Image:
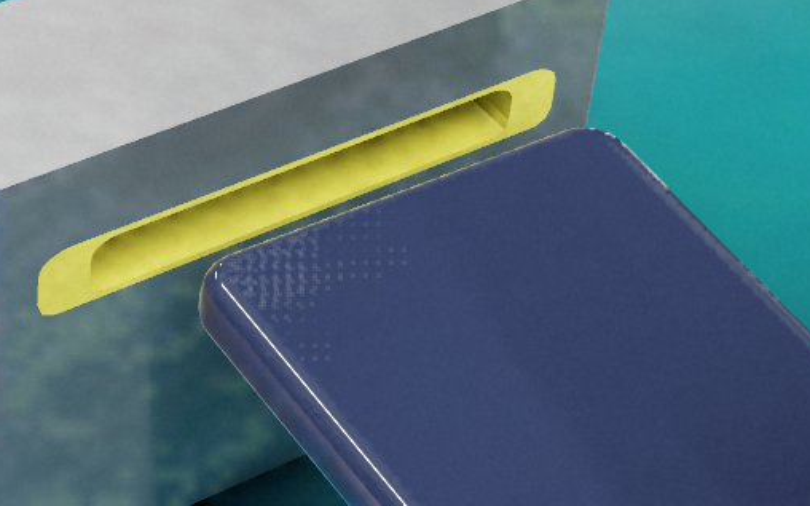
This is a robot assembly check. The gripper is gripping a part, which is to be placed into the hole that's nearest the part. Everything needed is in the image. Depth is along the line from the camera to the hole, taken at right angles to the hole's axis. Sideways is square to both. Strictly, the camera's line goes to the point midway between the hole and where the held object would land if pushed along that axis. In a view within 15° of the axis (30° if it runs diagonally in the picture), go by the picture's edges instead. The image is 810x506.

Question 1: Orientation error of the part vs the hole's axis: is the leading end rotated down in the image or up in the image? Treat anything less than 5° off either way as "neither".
neither
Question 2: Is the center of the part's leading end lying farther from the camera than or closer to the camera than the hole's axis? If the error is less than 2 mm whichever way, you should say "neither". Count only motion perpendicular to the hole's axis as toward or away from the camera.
farther
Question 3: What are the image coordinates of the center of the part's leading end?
[397, 204]
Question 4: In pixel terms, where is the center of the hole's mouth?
[309, 185]
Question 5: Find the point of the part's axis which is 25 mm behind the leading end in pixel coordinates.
[497, 315]
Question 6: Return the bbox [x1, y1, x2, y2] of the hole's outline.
[90, 90, 509, 290]
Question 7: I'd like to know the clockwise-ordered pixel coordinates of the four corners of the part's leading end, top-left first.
[199, 258], [587, 115], [578, 156], [195, 300]
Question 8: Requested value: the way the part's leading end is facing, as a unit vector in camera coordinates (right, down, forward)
[-0.58, -0.61, 0.54]
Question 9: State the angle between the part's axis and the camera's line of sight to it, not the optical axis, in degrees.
56
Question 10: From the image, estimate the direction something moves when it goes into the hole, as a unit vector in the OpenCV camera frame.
[-0.60, -0.57, 0.56]
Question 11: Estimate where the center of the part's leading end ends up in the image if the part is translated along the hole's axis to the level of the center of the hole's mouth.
[351, 159]
